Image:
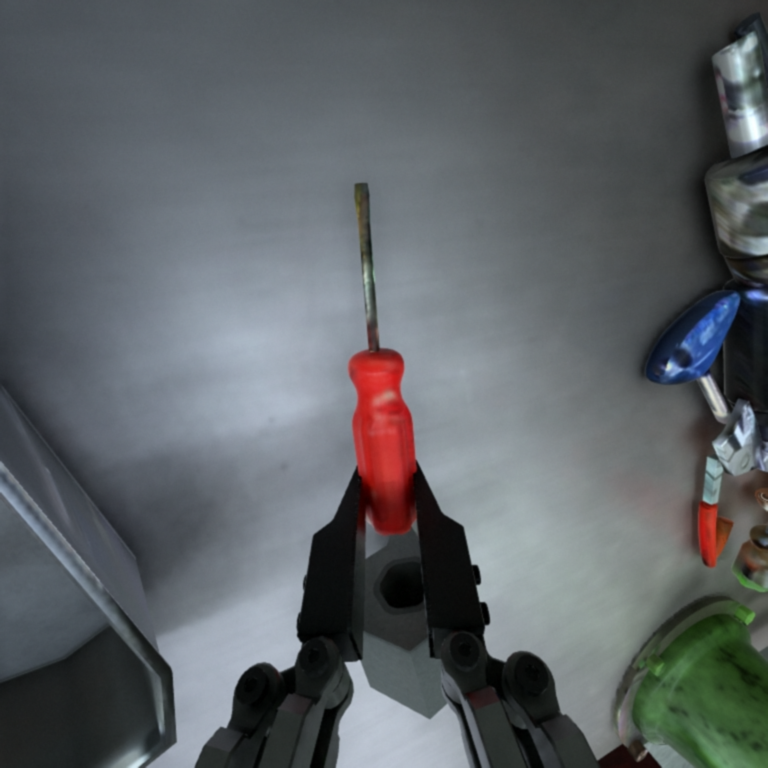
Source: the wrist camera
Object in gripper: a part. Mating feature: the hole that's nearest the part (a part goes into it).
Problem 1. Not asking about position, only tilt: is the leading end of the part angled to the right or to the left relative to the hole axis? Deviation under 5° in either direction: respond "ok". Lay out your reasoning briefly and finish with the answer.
Leading end at [393, 523]
50 mm back along its center line: [380, 403]
If it were straight, that would be at [361, 407]
The difference has a component of 19.4 px to the right
At about 2.95 px/mm, that's 19.4 / 2.95 = 6.6 mm
Its rear end leans asin(6.6 / 50) = 8° that way, so its leading end points to the left
Answer: left

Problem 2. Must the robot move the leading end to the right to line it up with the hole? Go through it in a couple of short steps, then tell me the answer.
Leading end at [393, 523], hole at [405, 583]
Gap along the axis ≈ 30.8 mm
Pushed straight in, it lands at [409, 581]
Its miss has a component of 4.2 px to the right
Scale that way ≈ 2.43 px/mm
Offset = 4.2 / 2.43 = 1.7 mm
Answer: no

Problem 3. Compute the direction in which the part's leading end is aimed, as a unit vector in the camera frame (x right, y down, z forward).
[0.10, 0.94, 0.32]
